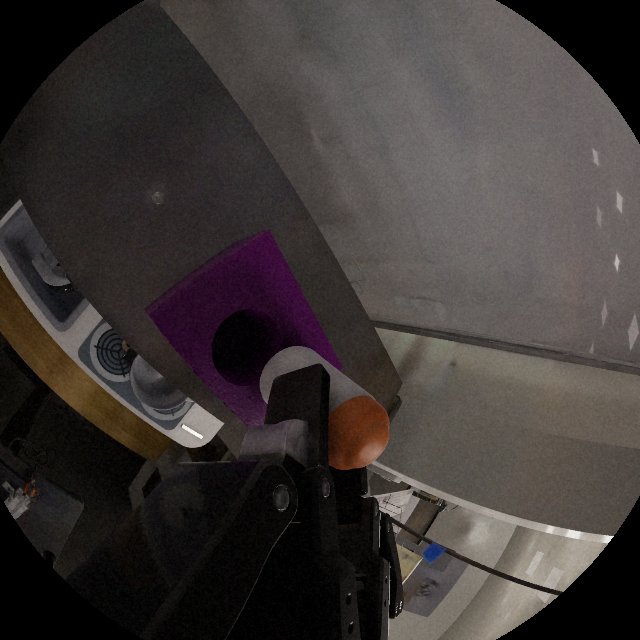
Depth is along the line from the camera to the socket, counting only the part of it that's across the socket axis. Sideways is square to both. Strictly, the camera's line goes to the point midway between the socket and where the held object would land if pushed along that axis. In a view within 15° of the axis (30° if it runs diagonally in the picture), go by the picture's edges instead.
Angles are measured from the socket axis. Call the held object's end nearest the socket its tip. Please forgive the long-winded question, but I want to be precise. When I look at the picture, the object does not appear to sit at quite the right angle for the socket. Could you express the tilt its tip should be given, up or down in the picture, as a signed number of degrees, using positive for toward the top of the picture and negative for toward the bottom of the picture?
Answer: -12°
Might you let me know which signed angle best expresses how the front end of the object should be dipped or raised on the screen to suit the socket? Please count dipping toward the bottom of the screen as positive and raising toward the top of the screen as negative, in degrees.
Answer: +12°
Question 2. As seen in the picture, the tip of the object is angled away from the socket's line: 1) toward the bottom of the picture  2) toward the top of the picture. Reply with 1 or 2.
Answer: 2
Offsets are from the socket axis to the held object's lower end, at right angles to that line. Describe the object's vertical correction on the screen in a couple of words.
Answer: Move it up
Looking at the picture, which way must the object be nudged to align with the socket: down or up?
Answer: Up
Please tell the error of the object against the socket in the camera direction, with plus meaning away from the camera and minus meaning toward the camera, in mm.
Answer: +25.8 mm
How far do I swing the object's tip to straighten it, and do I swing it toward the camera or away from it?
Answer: 3°, toward the camera
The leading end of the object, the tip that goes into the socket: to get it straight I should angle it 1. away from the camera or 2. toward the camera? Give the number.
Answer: 2
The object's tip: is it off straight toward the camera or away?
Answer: Away, by 3°.
